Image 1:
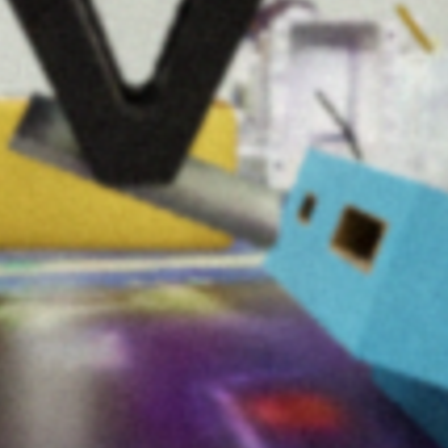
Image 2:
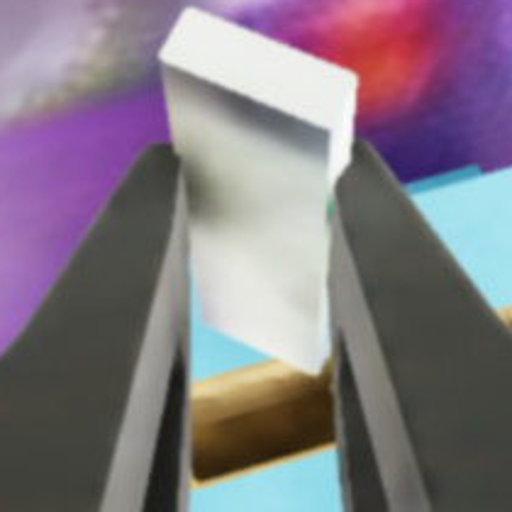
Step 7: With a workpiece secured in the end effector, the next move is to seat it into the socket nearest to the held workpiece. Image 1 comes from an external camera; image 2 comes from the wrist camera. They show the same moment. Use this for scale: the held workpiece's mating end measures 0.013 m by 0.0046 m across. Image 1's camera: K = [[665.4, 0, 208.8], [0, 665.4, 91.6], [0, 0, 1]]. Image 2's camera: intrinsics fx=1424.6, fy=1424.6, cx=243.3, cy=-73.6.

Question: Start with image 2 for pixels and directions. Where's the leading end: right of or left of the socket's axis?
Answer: right
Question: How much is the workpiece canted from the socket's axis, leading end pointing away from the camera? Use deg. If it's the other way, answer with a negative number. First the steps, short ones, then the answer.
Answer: If it were straight, the workpiece would be seen about 19° from end-on
It's seen about 18° from end-on
Its rear end leans 19 - 18 = 1° toward the camera, so its leading end points away from the camera
=> 1
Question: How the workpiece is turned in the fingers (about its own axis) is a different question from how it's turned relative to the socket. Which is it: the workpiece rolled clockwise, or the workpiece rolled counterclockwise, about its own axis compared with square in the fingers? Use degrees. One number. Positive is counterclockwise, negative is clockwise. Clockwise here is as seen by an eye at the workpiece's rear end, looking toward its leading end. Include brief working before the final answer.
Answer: Across its leading end, its midline runs from (208, 301) to (326, 356)
Square in the fingers, that would run from (201, 330) to (332, 326)
So it's rolled about 27° clockwise
=> -27
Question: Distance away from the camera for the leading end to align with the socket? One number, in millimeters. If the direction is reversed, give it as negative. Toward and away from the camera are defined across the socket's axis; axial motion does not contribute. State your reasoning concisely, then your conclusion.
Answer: Image 2: leading end at (266, 328), socket at (265, 413)
Image 1: leading end at (274, 220), socket at (356, 236)
Let g be the gap along the axis, d the offset away from image 2's camera, and s the offset to the right in image 2
s ≈ 0.9 mm
In image 2 it looks 8.0 mm out along the axis: 0.27 g + 0.96 d - 0.01 s = 8.0
In image 1 it looks 16.5 mm out along the axis: 0.88 g + 0.13 d + 0.45 s = 16.5
Solving: g = 17.8 mm, d = 3.3 mm
=> -3.3
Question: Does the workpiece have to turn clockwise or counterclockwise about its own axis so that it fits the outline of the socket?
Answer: counterclockwise
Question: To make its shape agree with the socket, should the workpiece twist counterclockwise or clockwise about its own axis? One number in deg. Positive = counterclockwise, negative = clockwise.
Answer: 41
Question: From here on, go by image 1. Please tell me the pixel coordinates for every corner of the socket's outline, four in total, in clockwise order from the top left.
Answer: (346, 205), (385, 224), (367, 271), (330, 247)
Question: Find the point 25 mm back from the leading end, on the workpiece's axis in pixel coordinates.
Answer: (163, 176)
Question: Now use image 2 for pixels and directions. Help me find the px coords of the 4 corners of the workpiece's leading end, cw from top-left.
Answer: (218, 281), (335, 335), (317, 377), (198, 321)
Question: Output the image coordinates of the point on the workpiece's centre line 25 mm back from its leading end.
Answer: (264, 234)
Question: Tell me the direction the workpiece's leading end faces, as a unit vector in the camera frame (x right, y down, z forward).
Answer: [0.02, 0.56, 0.83]
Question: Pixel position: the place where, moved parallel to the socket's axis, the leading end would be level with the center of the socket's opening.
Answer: (270, 382)
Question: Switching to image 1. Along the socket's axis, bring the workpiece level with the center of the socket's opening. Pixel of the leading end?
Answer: (348, 248)
